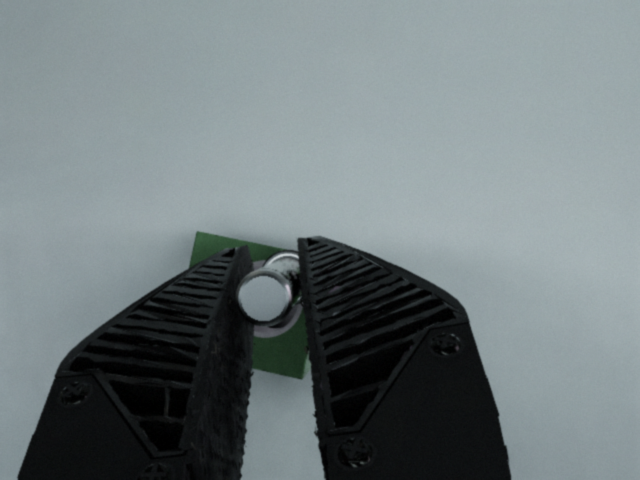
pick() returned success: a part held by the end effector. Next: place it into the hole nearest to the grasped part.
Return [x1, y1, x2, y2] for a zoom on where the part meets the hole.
[190, 190, 370, 370]
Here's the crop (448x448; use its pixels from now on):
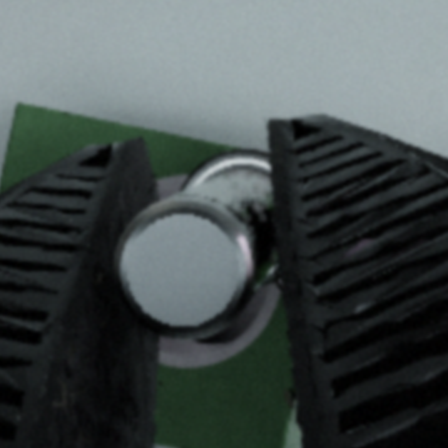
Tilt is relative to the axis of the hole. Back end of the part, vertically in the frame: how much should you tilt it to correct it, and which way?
4.2°, up
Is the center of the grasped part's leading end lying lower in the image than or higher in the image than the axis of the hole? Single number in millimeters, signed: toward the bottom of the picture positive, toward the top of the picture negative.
-6
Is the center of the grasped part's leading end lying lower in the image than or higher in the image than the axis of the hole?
higher
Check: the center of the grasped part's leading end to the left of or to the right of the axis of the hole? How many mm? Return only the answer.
7 mm right
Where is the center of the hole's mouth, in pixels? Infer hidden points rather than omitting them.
(187, 270)
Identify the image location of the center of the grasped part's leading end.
(245, 217)
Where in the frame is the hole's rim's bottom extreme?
(186, 355)
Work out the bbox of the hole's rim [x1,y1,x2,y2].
[104, 186, 270, 355]
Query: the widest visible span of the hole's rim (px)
169
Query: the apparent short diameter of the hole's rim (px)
165
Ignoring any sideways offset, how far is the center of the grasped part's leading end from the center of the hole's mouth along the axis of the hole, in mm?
Hard to tell when looking along the axis: probably 0 to 15 mm. A look from the side would settle it.
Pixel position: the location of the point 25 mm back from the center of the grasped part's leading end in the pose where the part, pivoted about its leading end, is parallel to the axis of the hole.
(208, 216)
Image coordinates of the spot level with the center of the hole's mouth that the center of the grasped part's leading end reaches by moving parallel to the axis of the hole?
(248, 217)
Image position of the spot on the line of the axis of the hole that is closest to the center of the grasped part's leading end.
(183, 271)
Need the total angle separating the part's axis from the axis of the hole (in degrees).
5.3
